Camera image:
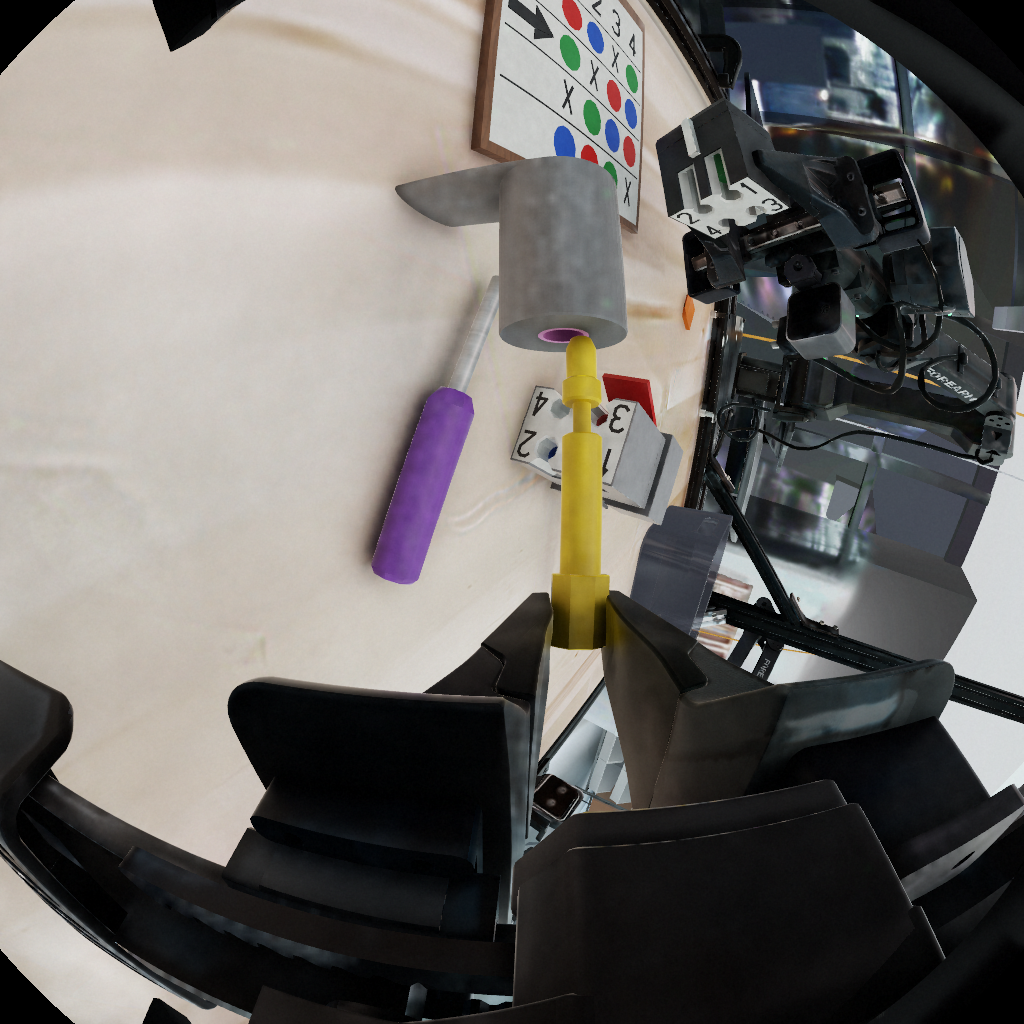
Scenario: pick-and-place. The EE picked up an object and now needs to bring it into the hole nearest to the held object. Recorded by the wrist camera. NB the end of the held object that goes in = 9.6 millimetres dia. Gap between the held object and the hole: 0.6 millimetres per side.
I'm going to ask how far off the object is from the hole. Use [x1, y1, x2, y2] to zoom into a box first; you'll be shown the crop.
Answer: [460, 260, 690, 490]
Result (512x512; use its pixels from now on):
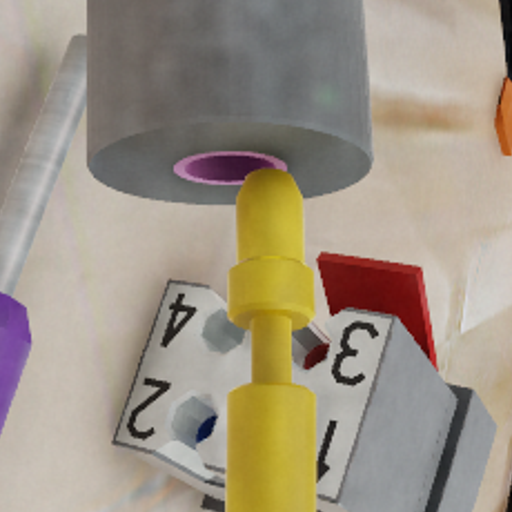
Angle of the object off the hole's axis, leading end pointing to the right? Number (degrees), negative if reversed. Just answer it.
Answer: 1
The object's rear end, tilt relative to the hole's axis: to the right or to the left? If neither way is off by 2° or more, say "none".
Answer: none
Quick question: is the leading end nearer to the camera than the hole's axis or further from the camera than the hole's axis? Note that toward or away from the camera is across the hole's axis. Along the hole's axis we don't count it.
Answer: nearer
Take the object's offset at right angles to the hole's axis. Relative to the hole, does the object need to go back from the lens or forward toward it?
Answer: Back from the lens, 3.4 mm.
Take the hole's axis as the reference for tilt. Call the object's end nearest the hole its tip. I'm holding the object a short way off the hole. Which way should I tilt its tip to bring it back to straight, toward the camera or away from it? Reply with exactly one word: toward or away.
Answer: toward
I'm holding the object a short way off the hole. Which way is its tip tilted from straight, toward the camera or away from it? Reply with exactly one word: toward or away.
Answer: away
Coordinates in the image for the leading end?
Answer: (269, 177)
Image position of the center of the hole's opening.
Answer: (230, 168)
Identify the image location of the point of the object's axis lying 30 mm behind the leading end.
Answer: (271, 433)
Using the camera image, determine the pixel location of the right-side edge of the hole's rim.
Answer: (276, 168)
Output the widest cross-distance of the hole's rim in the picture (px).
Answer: 91 px
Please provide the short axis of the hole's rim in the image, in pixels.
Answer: 27 px
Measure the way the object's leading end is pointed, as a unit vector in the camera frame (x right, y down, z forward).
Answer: [0.03, -1.00, 0.08]
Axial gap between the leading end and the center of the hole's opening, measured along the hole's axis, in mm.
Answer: 2.1 mm
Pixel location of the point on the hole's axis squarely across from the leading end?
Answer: (230, 185)
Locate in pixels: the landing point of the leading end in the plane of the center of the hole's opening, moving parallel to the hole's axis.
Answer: (268, 159)
